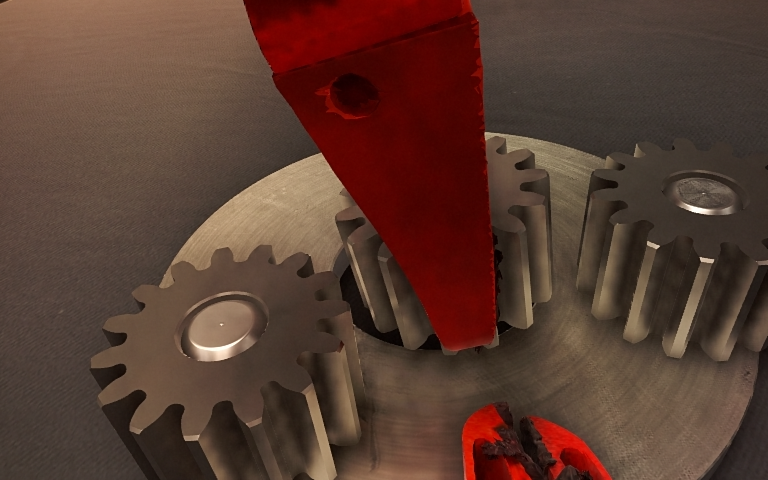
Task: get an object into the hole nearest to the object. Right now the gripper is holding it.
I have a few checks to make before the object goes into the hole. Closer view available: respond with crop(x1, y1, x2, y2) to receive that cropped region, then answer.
crop(270, 10, 740, 480)
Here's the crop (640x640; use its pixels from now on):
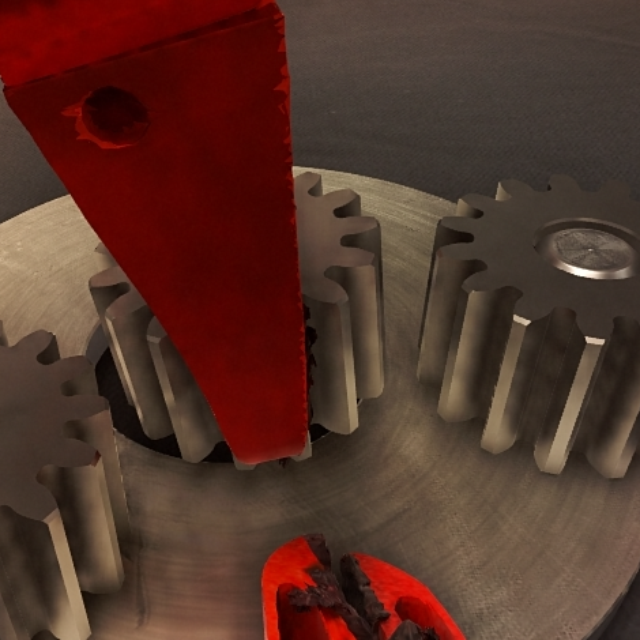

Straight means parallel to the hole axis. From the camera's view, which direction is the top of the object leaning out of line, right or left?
Left

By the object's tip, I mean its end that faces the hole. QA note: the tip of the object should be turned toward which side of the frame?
Left

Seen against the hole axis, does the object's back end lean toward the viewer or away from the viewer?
toward

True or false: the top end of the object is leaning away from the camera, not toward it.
False

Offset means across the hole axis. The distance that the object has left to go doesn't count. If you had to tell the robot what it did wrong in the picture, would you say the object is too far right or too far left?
I'd say it's too far right.

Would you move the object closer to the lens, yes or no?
No
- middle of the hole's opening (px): (223, 351)
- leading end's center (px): (252, 368)
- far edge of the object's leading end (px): (248, 287)
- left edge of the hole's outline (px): (83, 354)
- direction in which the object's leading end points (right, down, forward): [0.21, 0.75, 0.63]
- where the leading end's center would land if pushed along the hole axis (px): (253, 386)
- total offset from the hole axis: 10.4 mm
